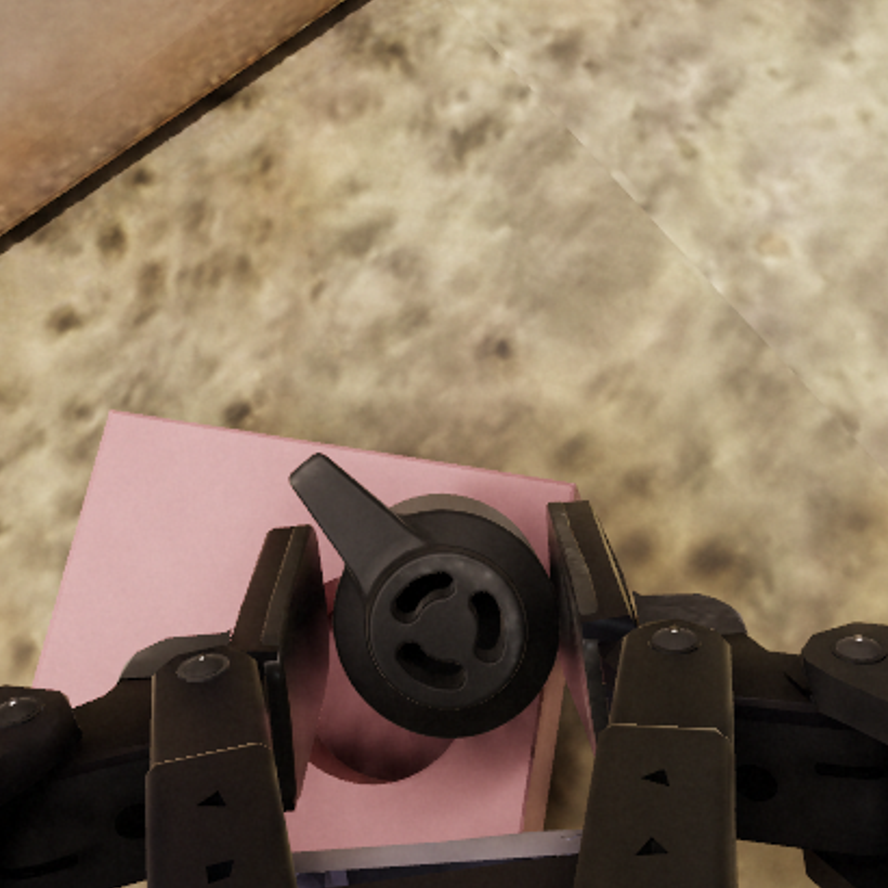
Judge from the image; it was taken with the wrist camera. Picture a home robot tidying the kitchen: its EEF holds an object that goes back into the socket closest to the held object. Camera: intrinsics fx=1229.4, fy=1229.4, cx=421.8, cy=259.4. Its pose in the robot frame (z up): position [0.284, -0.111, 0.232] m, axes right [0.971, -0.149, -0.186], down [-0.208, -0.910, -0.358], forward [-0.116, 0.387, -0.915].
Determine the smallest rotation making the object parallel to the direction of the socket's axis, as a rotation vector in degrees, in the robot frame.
[-16, -9, 0]
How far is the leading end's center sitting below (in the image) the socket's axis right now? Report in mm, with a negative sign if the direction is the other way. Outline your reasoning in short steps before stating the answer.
Leading end at [443, 593], socket at [370, 673]
Gap along the axis ≈ 4.7 mm
Pushed straight in, it lands at [448, 596]
Its miss has a component of 76.3 px toward the top of the picture
Scale that way ≈ 6.64 px/mm
Offset = 76.3 / 6.64 = 11.5 mm
=> -11.5
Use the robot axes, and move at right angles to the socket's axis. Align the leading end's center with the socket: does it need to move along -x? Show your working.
Move right ≈ -12.4 mm, along [0.99, -0.15, 0.00]
Move toward the bottom of the picture ≈ 11.5 mm, along [-0.15, -0.99, 0.00]
x: -12.4 × 0.99 + 11.5 × -0.15 = -14.0 mm
=> yes
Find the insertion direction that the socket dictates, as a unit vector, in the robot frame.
[0.00, 0.00, -1.00]
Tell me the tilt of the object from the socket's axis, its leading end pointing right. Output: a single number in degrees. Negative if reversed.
-11
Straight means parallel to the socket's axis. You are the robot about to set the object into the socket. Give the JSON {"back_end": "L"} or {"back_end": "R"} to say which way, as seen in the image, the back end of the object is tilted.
{"back_end": "R"}
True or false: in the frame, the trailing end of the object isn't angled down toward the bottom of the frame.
False
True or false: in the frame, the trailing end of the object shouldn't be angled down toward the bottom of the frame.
True
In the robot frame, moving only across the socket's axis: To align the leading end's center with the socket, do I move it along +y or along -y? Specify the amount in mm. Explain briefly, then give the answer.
Move right ≈ -12.4 mm, along [0.99, -0.15, 0.00]
Move toward the bottom of the picture ≈ 11.5 mm, along [-0.15, -0.99, 0.00]
y: -12.4 × -0.15 + 11.5 × -0.99 = -9.5 mm
=> -y, 9.5 mm
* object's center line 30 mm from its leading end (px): [450, 625]
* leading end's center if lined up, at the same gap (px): [363, 672]
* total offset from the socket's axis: 16.9 mm
